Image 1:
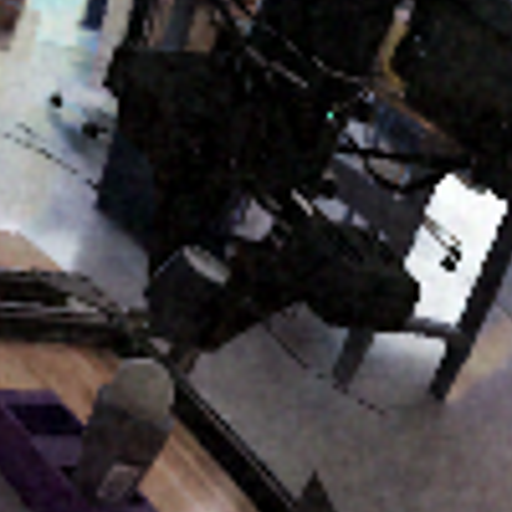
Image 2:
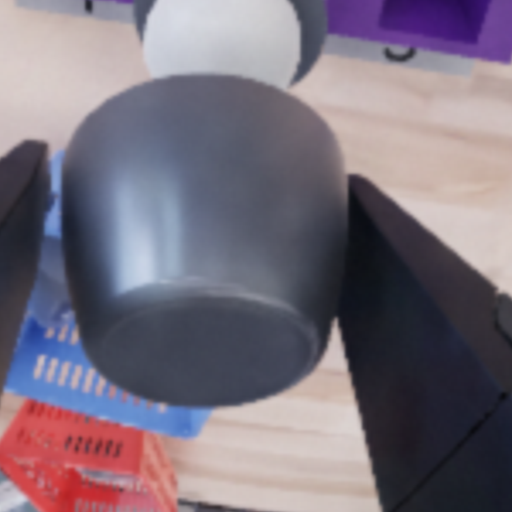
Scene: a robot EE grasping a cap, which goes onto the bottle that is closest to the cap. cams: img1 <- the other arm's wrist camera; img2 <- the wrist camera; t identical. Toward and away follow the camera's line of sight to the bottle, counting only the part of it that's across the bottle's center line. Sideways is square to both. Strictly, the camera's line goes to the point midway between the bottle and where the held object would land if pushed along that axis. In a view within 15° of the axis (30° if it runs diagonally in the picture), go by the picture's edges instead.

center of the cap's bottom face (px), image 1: x=181, y=315
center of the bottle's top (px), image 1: x=154, y=363
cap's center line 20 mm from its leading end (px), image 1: x=199, y=283
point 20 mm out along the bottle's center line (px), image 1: x=167, y=329
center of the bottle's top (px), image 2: x=210, y=87
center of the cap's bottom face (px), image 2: x=203, y=188
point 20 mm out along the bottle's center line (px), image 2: x=194, y=155
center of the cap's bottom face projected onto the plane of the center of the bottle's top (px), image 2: x=226, y=77
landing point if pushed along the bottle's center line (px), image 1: x=161, y=367

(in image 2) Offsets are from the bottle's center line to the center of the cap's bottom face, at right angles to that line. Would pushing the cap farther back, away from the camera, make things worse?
No

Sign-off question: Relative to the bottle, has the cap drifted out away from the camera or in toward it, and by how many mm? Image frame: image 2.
In toward the camera, 3.2 mm

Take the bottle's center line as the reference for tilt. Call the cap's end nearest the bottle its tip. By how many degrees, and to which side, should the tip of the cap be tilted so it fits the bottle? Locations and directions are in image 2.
9° to the right

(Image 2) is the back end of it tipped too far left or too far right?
right
